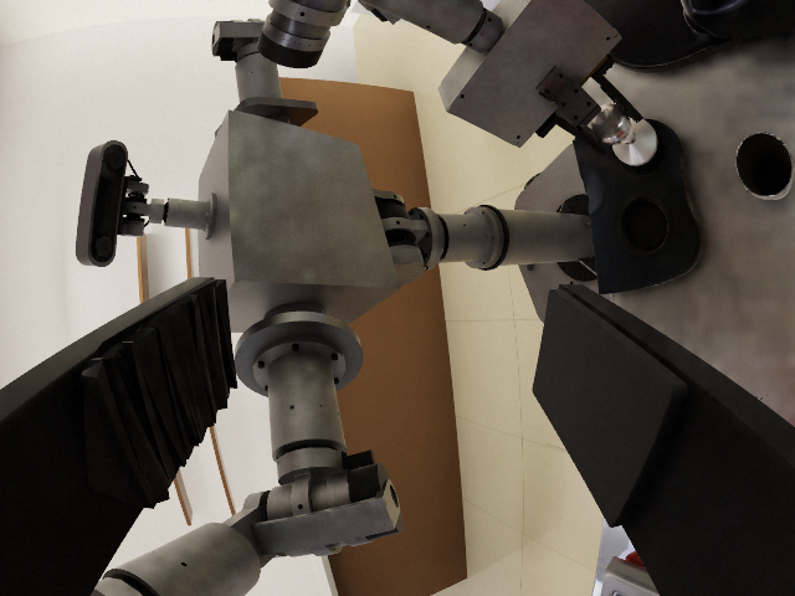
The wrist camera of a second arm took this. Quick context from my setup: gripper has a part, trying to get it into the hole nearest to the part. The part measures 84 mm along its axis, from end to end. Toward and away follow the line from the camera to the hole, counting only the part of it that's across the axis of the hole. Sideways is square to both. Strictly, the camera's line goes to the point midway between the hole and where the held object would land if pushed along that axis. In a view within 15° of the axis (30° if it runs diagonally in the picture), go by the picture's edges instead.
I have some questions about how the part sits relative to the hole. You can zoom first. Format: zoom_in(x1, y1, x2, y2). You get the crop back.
zoom_in(560, 70, 690, 200)
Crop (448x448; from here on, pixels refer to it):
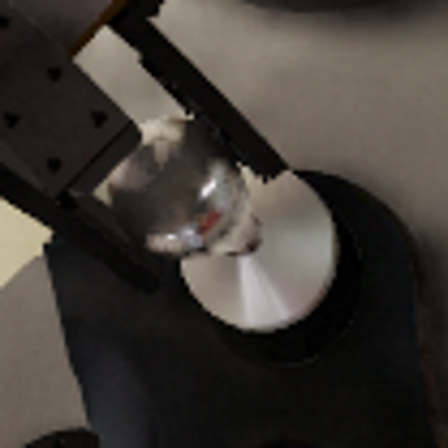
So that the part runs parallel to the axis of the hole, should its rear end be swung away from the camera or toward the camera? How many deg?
6° away
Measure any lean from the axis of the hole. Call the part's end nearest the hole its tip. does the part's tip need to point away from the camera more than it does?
no
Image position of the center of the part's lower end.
(259, 248)
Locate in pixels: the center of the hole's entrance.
(275, 273)
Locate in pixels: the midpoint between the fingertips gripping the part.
(195, 203)
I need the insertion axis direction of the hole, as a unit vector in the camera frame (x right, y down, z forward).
[0.89, -0.10, 0.44]
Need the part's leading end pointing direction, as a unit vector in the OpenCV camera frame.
[0.82, -0.08, 0.56]
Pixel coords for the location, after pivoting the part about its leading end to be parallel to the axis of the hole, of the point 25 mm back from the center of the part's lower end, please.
(225, 233)
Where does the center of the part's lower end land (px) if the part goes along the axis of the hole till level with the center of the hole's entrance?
(273, 254)
